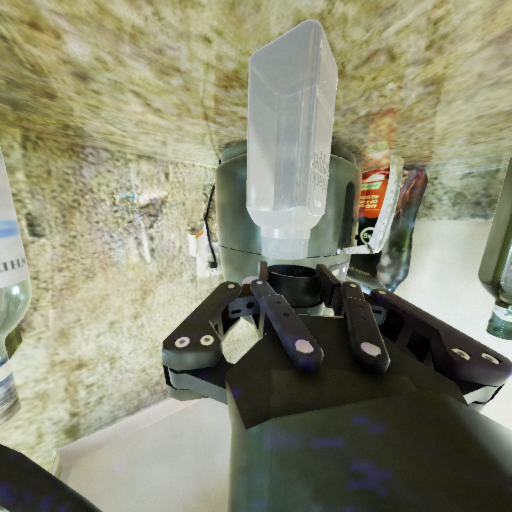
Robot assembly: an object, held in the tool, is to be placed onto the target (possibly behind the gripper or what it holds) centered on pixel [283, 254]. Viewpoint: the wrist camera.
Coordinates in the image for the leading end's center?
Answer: x=293, y=269
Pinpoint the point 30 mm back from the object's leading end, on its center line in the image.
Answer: x=290, y=302
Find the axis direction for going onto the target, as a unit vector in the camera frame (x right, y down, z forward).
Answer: [0.03, -0.98, -0.20]
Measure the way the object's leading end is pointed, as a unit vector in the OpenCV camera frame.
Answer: [0.04, -0.99, -0.15]
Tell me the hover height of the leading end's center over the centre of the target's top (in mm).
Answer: 10.1 mm
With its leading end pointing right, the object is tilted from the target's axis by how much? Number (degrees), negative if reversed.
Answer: 0
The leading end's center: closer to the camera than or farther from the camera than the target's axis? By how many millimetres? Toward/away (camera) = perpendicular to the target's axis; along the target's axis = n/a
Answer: Unclear from this view: probably between 17.0 mm closer and 3.0 mm farther. I'd look again from closer, or from another side.
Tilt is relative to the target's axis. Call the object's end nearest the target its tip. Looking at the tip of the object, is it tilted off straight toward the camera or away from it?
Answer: Away
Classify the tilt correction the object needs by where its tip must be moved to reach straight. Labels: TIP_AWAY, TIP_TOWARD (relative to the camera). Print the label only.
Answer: TIP_TOWARD
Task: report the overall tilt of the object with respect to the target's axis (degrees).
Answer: 3 degrees
